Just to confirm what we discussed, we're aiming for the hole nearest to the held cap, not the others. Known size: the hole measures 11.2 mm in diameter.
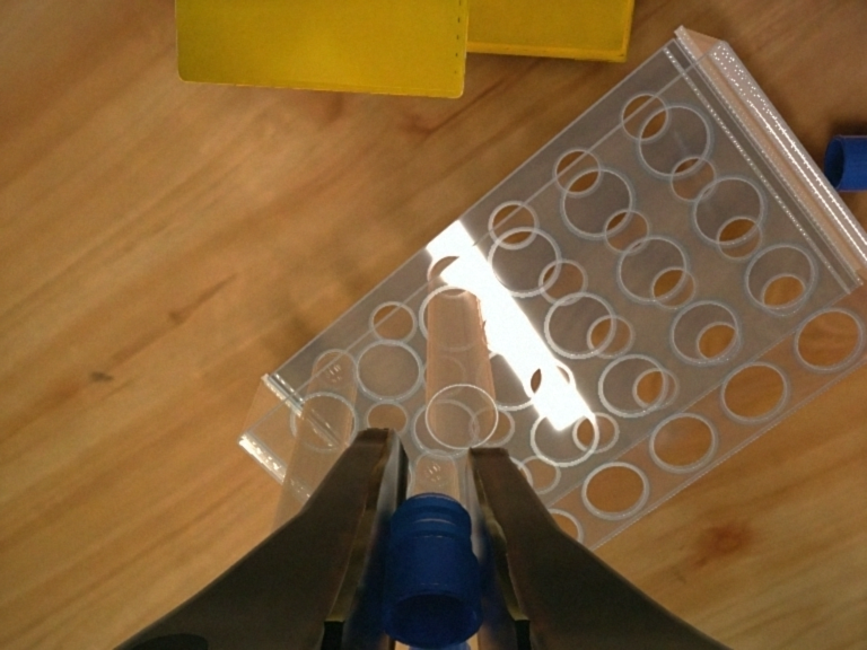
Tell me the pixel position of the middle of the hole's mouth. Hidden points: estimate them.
(461, 416)

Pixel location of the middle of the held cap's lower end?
(431, 514)

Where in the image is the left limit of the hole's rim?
(427, 417)

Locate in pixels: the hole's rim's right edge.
(496, 416)

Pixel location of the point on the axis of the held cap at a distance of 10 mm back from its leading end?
(431, 575)

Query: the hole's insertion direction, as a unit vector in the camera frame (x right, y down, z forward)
[0.01, -0.38, 0.93]

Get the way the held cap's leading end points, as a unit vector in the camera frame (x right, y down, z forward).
[0.00, -0.64, 0.77]

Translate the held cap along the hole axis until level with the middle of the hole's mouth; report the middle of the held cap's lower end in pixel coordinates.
(432, 417)

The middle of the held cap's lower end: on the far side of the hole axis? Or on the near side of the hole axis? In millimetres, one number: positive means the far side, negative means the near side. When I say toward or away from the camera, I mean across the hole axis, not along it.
0.1

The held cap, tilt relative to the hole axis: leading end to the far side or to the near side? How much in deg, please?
Near side, 17°

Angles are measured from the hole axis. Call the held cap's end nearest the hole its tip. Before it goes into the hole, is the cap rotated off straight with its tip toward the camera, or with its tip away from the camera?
It's rotated with its tip toward the camera.

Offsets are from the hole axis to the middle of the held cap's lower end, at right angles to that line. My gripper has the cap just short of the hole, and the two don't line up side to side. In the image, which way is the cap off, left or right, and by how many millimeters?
Left, 4.8 mm

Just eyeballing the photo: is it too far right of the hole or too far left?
It's too far left.
